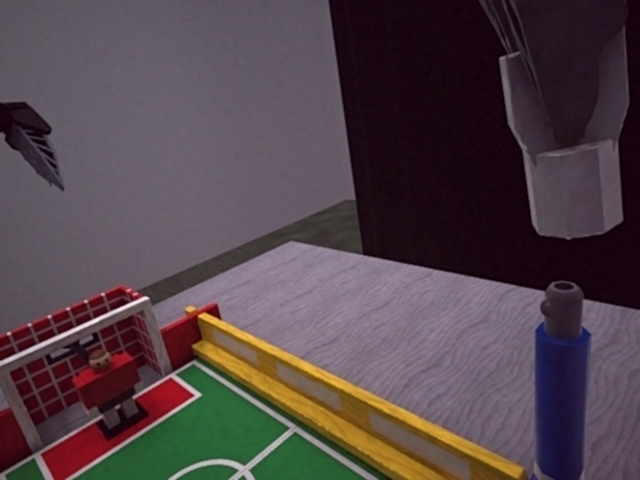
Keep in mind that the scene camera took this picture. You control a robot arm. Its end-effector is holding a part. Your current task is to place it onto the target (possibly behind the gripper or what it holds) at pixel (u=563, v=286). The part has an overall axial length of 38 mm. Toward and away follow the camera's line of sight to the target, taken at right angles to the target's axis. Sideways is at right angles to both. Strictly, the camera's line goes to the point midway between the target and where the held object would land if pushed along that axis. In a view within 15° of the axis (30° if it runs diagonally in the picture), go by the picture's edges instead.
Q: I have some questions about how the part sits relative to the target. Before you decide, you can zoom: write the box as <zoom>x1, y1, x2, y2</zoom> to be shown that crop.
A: <zoom>350, 70, 640, 360</zoom>
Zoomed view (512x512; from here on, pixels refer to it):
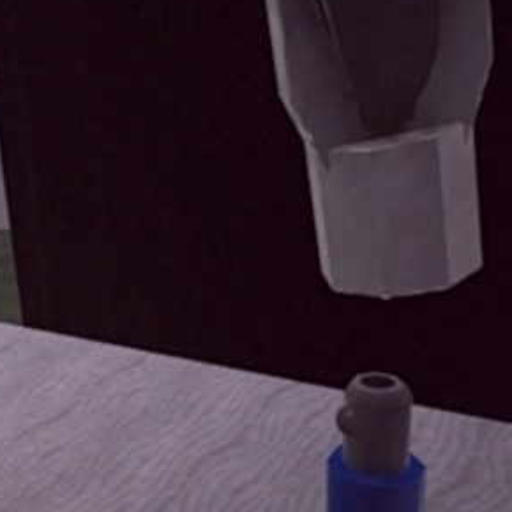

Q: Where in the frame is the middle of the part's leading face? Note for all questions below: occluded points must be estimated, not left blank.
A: (397, 271)

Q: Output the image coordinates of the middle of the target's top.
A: (377, 381)

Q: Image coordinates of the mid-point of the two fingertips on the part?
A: (376, 118)

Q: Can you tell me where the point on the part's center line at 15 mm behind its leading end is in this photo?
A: (385, 153)

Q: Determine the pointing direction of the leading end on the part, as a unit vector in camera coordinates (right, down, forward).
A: [0.27, 0.91, 0.30]

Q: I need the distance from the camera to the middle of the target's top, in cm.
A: 12.6 cm

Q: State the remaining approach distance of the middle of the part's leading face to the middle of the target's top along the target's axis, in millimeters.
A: 19 mm

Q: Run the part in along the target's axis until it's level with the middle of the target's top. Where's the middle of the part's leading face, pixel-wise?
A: (393, 407)

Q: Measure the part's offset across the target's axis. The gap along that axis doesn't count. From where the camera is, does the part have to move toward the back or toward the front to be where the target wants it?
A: back
